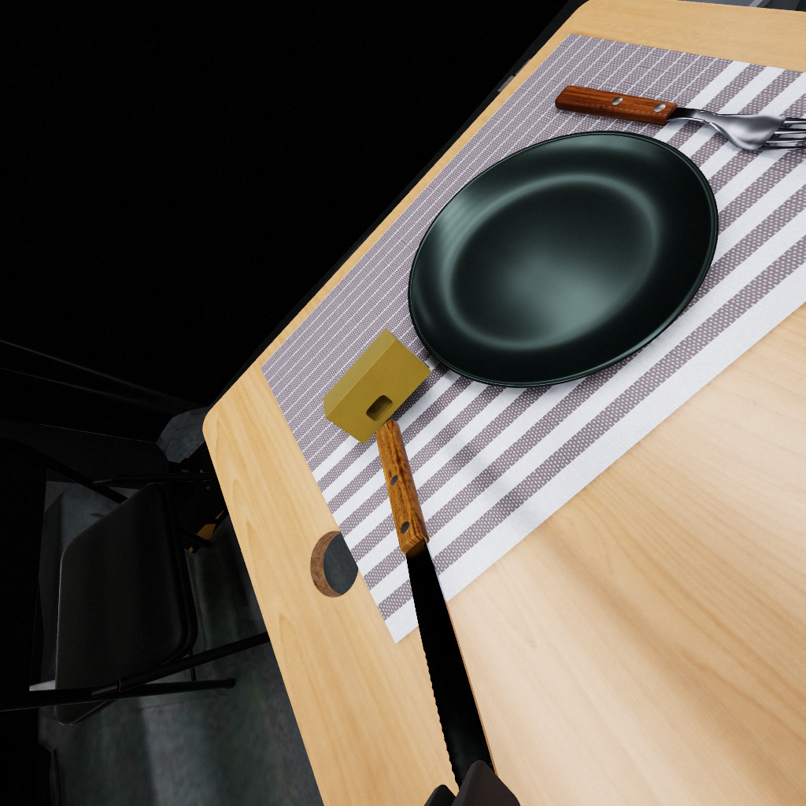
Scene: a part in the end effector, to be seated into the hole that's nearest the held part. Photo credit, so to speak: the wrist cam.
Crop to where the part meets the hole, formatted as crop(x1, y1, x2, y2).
crop(320, 370, 440, 490)
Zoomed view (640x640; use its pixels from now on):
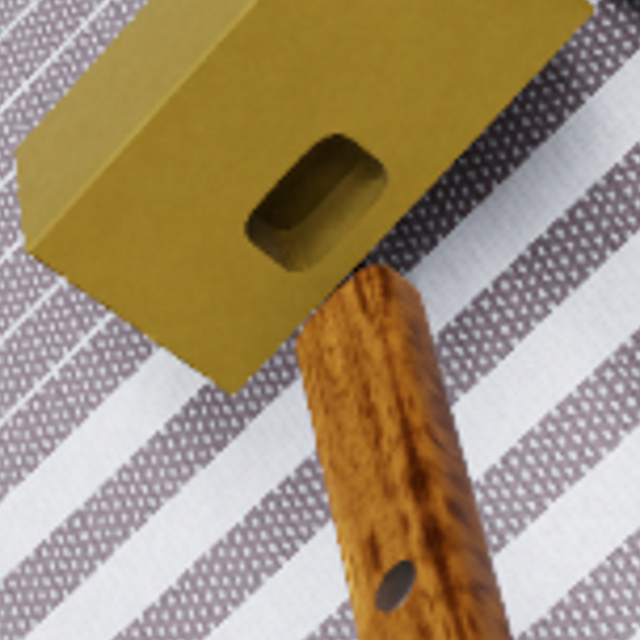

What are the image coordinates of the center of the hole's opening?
[316, 203]

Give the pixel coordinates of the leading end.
[354, 308]

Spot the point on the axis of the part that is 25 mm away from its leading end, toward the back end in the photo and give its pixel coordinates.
[384, 424]

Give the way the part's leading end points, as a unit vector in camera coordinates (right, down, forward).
[-0.18, -0.49, 0.86]

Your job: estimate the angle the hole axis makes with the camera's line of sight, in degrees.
26

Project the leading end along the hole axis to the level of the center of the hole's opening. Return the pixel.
[328, 246]

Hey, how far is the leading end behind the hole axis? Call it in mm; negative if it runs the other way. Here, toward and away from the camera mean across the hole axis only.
6.7

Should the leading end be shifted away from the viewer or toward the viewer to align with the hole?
toward

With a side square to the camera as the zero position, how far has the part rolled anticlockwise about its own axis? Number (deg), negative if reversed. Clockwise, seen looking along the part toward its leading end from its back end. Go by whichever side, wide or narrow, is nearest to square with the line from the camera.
35

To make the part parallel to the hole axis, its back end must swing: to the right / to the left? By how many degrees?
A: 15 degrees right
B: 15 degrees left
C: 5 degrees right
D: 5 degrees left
C

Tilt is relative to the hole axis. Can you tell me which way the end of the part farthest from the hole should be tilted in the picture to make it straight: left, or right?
Right

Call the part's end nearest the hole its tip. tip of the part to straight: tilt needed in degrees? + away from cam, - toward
+5°
